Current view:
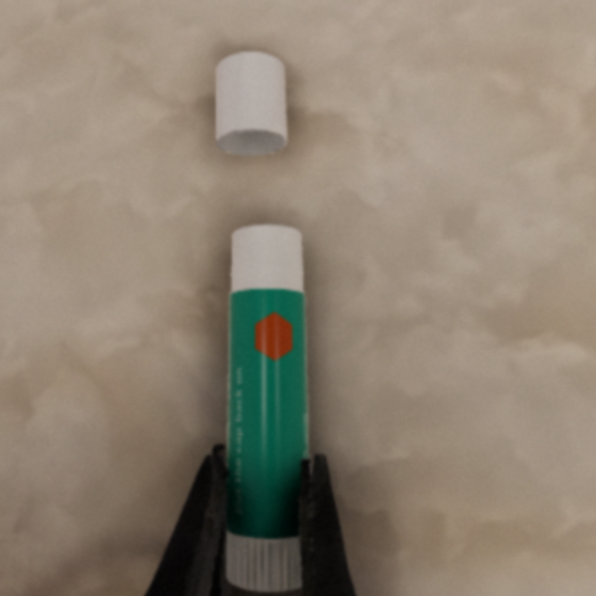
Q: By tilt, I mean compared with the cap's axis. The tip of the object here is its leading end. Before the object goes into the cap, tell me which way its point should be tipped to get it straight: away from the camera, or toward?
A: Toward
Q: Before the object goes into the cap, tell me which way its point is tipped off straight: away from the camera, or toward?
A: Away
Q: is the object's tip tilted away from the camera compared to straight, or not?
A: yes
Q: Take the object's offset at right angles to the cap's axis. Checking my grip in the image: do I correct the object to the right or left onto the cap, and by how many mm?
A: Left, 4 mm
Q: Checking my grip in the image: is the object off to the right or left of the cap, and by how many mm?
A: Right, 4 mm
